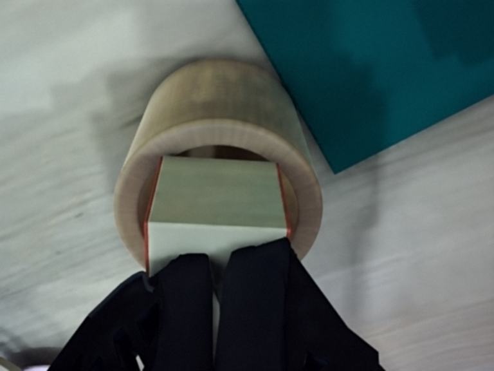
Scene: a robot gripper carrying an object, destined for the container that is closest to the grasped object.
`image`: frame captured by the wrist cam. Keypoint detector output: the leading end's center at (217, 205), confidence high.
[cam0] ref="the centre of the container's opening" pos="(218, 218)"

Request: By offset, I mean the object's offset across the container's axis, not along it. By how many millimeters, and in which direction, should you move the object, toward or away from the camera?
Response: 5 mm away from the camera

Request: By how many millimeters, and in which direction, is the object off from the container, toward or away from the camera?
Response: 5 mm toward the camera

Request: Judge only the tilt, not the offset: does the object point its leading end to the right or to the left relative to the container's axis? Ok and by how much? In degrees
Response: 0°

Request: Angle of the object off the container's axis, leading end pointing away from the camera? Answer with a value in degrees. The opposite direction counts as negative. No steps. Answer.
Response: -2

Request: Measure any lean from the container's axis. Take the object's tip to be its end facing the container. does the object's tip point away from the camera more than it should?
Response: no

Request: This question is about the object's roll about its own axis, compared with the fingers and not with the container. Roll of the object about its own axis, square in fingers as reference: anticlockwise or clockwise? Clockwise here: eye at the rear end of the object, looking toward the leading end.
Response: Clockwise

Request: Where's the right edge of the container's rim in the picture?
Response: (298, 220)

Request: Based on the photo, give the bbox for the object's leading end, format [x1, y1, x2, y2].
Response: [160, 155, 278, 249]

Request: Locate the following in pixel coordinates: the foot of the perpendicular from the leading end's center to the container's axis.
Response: (218, 220)

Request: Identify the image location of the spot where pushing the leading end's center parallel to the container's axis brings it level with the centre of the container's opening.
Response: (217, 203)

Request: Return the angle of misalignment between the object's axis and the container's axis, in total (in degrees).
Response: 2
